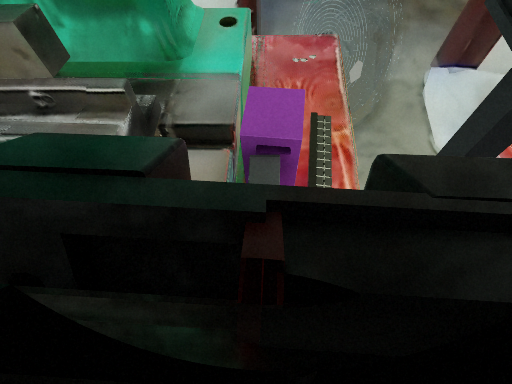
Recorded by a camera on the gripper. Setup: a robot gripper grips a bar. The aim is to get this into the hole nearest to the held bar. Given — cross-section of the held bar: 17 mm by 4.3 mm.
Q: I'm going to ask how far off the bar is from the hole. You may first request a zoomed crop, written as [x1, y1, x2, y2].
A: [200, 120, 300, 220]
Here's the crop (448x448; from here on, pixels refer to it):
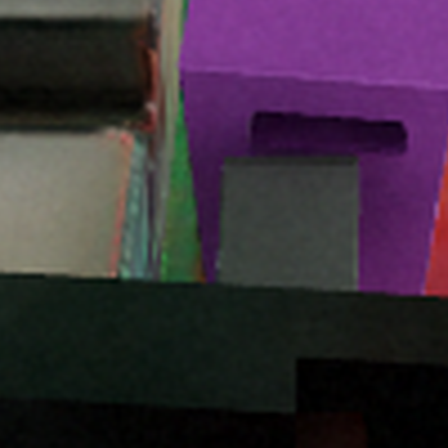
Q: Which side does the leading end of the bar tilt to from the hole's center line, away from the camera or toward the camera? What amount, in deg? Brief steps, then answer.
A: Leading end at (291, 157)
10 mm back along its center line: (288, 233)
If it were straight, that would be at (282, 224)
The difference has a component of 10.5 px away from the camera
At about 4.48 px/mm, that's 10.5 / 4.48 = 2.3 mm
Its back end leans asin(2.3 / 10) = 13° that way, so its leading end points toward the camera
Answer: 13° toward
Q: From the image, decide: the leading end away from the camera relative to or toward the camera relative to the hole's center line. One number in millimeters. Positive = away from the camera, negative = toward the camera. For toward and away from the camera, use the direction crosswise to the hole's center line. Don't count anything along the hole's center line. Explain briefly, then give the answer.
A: Leading end at (291, 157), hole at (326, 133)
Gap along the axis ≈ 1.2 mm
Pushed straight in, it lands at (292, 150)
Its miss has a component of 20.9 px away from the camera
Scale that way ≈ 4.91 px/mm
Offset = 20.9 / 4.91 = 4.3 mm
Answer: 4.3
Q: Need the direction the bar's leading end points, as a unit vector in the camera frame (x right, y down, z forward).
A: [0.04, -0.97, 0.26]
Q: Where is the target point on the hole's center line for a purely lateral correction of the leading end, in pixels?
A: (325, 141)
